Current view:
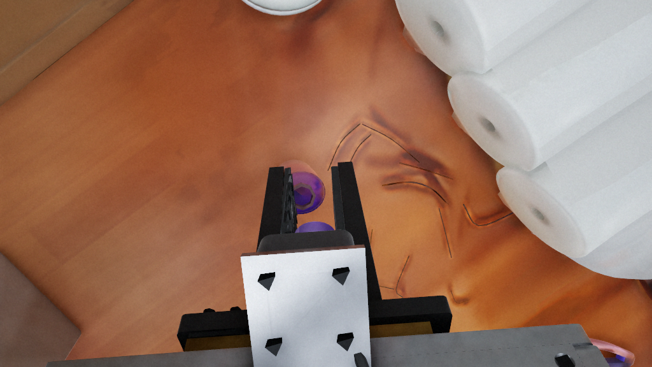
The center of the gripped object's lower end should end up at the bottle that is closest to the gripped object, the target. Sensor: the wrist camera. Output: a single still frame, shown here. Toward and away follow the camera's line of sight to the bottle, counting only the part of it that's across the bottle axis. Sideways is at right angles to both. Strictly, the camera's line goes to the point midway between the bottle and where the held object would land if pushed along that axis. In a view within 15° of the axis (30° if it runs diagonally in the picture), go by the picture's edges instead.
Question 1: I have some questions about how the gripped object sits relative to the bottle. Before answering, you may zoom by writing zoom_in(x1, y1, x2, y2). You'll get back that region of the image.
zoom_in(240, 160, 350, 270)
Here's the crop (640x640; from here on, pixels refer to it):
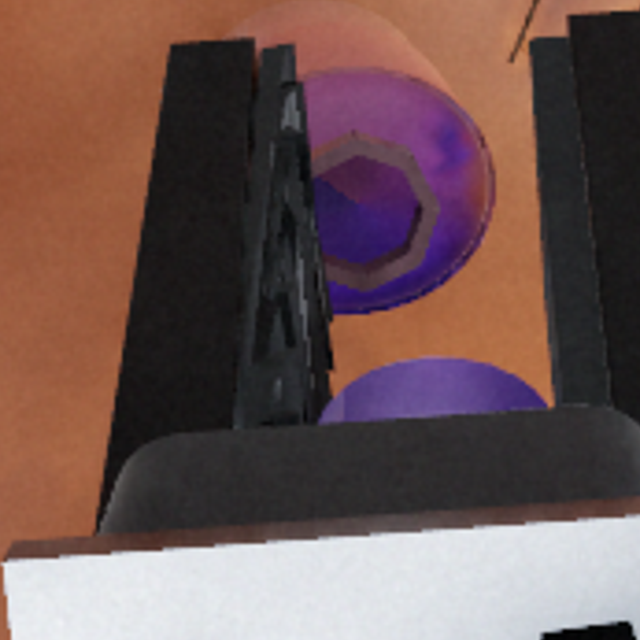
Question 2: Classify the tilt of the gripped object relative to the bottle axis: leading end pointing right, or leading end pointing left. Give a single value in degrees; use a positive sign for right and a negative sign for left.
13
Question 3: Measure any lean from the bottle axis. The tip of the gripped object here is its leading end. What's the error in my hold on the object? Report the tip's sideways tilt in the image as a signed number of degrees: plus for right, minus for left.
13°
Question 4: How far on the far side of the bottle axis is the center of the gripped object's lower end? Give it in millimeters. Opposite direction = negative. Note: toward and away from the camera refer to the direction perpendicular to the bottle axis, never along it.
8
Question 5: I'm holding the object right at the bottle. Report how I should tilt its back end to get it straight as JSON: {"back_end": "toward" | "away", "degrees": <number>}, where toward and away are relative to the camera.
{"back_end": "toward", "degrees": 22}
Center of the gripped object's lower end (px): [436, 432]
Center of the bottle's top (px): [362, 215]
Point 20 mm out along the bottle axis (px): [385, 274]
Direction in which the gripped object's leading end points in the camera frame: [-0.04, -0.59, 0.80]
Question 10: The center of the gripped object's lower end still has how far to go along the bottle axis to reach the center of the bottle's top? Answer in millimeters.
Unclear when looking along the axis: about 22 to 45 mm. A side view would help.
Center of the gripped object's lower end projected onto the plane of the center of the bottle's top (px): [386, 303]
